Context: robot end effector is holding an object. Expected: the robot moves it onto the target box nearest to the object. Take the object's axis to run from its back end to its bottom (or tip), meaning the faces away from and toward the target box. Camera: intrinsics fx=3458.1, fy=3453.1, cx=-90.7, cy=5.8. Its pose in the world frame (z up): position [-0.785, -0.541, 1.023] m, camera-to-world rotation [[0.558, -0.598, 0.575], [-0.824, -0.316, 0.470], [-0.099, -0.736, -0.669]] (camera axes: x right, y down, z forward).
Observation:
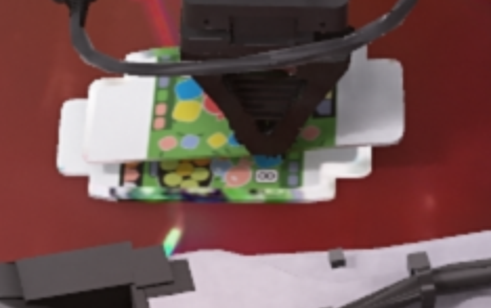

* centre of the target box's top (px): [213, 147]
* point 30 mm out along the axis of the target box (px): [210, 96]
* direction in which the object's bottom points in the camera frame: [0.20, 0.66, 0.72]
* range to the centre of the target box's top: 146.8 cm
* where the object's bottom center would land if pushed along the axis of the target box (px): [244, 135]
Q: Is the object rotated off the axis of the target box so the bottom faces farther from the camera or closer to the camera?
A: farther
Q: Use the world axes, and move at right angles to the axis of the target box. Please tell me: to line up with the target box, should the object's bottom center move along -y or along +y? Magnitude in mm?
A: +y, 7.7 mm
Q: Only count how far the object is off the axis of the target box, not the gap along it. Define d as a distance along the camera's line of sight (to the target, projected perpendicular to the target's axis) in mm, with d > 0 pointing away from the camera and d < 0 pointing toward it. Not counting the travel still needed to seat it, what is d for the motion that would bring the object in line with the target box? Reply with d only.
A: -6.6
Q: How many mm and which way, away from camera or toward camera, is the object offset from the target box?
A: 6.6 mm away from the camera.
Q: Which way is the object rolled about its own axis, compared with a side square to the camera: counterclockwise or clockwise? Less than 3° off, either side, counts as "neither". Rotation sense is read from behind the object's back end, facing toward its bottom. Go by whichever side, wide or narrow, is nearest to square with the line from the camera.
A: clockwise
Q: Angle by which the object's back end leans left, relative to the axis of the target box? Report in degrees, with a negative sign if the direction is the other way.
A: 6
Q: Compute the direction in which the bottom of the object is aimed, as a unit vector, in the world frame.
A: [0.13, -0.03, -0.99]
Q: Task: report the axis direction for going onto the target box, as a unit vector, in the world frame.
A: [0.00, 0.00, -1.00]
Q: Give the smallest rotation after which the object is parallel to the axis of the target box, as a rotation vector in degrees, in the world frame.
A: [2, 8, 0]
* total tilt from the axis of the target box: 8°
